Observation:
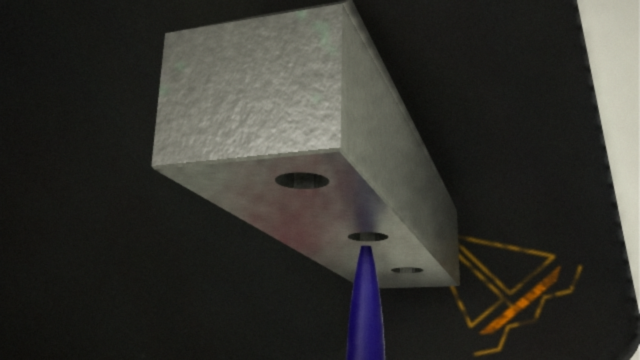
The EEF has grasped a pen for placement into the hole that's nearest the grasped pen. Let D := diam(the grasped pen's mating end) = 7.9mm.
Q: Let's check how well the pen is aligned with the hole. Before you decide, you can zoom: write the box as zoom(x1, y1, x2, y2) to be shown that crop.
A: zoom(280, 190, 450, 360)
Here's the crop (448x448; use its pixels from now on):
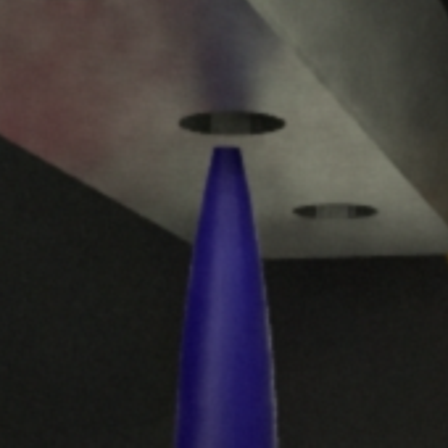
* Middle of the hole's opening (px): (232, 123)
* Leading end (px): (226, 147)
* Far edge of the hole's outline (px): (231, 135)
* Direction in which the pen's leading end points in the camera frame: [0.02, -0.99, 0.17]
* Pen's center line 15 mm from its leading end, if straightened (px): (226, 311)
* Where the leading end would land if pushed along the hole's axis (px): (226, 132)
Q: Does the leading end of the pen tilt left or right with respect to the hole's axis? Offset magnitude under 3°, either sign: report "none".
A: none
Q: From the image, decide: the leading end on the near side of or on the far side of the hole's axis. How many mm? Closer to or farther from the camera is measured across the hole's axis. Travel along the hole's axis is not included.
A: 3.6 mm to the far side
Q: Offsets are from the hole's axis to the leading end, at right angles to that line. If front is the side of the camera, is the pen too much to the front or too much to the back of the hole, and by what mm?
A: Too much to the back, 3.6 mm.
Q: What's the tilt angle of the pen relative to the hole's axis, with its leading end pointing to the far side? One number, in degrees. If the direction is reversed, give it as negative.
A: -8
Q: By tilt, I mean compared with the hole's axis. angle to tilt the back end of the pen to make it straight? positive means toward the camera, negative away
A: +8°
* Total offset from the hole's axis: 3.6 mm
